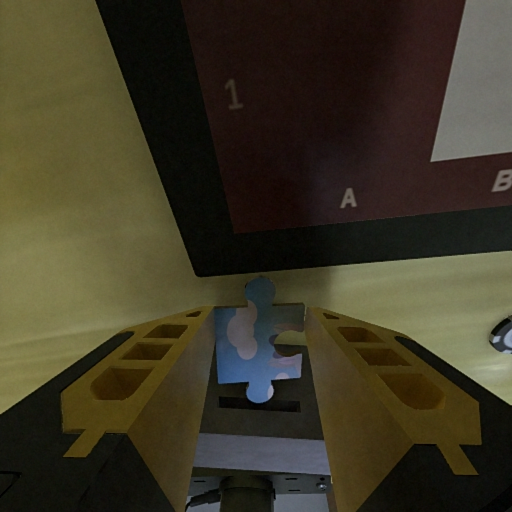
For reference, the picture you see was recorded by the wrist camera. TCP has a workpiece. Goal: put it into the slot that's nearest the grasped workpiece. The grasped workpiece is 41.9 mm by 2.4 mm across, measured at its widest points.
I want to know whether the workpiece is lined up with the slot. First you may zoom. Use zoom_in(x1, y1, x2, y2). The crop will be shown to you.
zoom_in(150, 240, 360, 450)
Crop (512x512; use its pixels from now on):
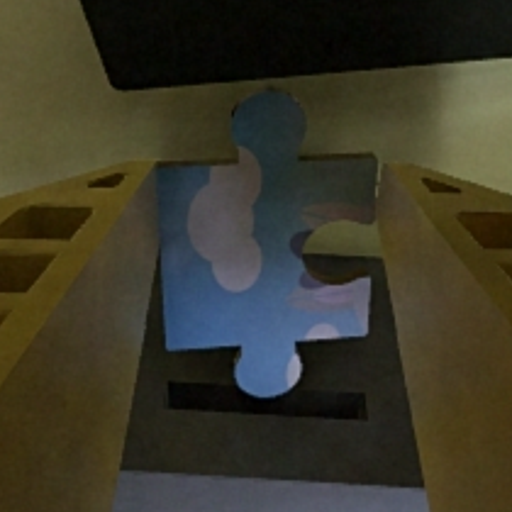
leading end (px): (267, 391)
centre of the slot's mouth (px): (265, 400)
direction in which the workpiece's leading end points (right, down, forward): [0.00, 0.97, 0.26]
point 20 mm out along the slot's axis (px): (270, 348)
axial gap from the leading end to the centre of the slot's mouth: 5 mm
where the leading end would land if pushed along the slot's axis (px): (266, 402)

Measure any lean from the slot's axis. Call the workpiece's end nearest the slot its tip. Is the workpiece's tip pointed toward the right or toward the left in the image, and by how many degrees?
Toward the right, 4°

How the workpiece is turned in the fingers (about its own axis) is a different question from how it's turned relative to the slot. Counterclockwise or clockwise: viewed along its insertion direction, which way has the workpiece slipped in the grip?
It has slipped counterclockwise in the grip.

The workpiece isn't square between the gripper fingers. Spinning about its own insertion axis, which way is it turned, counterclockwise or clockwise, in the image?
counterclockwise

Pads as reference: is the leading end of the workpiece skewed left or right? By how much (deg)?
right, 1°

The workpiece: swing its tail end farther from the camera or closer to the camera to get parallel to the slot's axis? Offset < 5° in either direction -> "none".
closer

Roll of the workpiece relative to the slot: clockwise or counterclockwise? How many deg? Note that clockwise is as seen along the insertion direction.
counterclockwise, 6°
